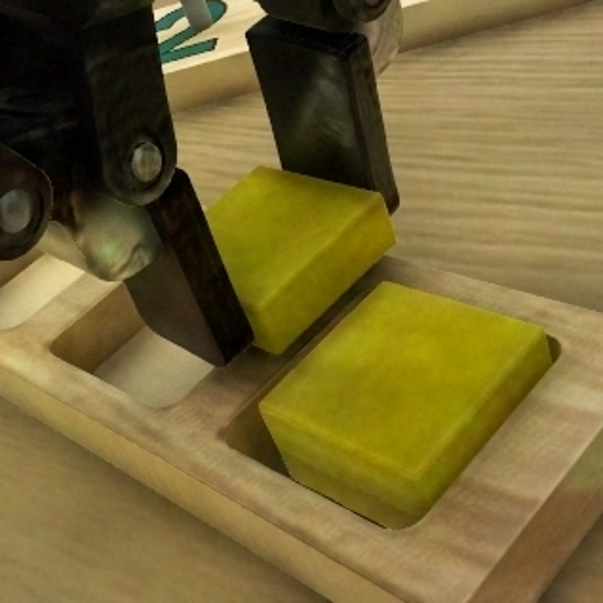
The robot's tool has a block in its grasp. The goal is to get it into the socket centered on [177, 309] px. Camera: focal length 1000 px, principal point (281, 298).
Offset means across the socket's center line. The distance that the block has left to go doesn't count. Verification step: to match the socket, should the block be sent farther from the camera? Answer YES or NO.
YES
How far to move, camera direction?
8.6 mm away from the camera.
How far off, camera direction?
8.6 mm too close to the camera.
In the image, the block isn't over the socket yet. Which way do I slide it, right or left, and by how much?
Left, 18.9 mm
